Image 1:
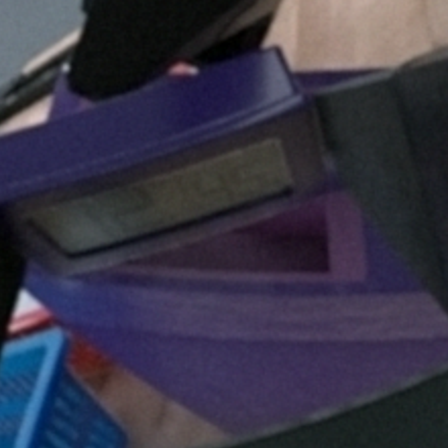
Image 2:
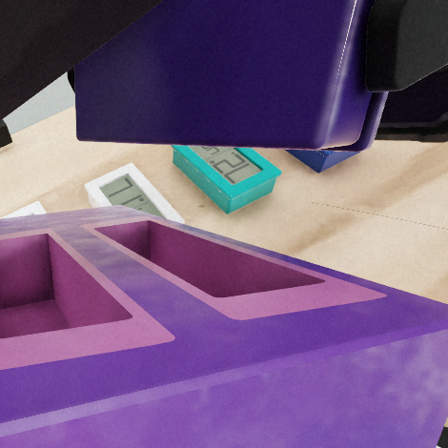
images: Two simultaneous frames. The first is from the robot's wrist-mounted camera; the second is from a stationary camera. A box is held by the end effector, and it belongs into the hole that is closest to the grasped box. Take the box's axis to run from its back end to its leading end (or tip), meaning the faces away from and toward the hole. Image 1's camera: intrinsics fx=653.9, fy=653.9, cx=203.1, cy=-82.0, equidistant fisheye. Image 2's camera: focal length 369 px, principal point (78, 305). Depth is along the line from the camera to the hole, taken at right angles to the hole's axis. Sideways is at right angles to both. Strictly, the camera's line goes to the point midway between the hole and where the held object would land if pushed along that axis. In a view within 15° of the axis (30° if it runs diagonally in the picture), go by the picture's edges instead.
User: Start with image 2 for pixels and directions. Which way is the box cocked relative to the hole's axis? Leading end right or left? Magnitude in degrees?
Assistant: Left, 3 degrees
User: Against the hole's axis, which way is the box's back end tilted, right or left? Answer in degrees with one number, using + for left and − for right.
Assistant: -3
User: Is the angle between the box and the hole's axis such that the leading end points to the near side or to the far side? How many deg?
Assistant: Far side, 3 degrees
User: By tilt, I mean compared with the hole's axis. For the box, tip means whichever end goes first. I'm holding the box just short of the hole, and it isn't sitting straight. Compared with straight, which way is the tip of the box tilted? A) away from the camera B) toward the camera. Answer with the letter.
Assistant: A
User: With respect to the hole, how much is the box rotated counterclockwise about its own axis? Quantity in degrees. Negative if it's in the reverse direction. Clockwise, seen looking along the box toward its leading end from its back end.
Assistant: 20
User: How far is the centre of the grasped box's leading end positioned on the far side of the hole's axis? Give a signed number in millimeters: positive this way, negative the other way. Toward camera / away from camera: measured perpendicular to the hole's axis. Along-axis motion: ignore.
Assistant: 2.3
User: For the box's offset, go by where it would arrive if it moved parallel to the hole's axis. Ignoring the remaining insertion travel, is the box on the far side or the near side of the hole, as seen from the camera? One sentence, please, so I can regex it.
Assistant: It is on the far side.
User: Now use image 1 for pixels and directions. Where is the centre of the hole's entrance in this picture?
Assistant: (196, 233)
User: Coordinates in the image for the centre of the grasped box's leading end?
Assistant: (181, 210)
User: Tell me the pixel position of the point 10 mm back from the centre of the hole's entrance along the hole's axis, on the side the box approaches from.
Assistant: (187, 215)
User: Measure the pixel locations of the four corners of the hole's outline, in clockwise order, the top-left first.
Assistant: (79, 192), (333, 200), (331, 272), (62, 257)
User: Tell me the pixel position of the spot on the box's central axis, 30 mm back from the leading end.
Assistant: (131, 134)
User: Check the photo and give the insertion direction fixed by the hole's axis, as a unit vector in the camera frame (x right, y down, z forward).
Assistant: [0.17, 0.77, 0.61]
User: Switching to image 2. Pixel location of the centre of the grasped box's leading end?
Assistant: (186, 148)
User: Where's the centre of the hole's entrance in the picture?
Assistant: (171, 246)
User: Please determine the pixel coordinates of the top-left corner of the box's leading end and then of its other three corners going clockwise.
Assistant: (73, 146), (119, 142), (372, 151), (325, 159)
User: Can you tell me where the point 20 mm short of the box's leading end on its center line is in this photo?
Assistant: (198, 22)
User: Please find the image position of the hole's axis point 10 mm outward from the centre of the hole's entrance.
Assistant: (173, 197)
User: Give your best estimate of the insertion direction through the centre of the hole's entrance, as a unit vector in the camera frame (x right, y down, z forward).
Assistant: [0.07, 0.92, 0.38]
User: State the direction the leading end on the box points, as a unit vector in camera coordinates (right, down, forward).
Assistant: [0.03, 0.89, 0.45]
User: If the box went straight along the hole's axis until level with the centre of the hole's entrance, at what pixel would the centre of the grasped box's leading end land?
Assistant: (183, 243)
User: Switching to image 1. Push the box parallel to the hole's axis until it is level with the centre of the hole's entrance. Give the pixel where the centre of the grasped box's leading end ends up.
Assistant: (198, 246)
